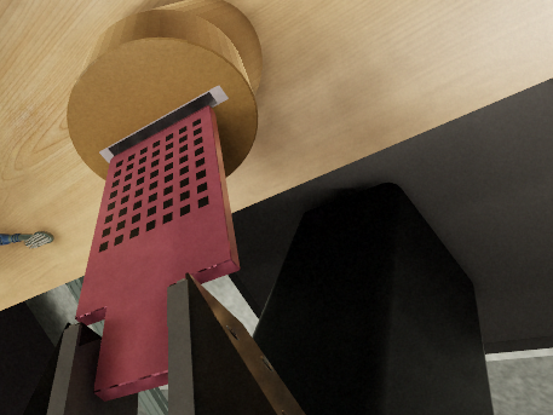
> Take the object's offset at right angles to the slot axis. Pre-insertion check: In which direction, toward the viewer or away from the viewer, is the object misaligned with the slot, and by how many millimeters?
Away from the viewer, 3 mm

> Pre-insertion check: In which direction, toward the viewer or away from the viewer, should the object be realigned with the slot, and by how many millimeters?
Toward the viewer, 3 mm
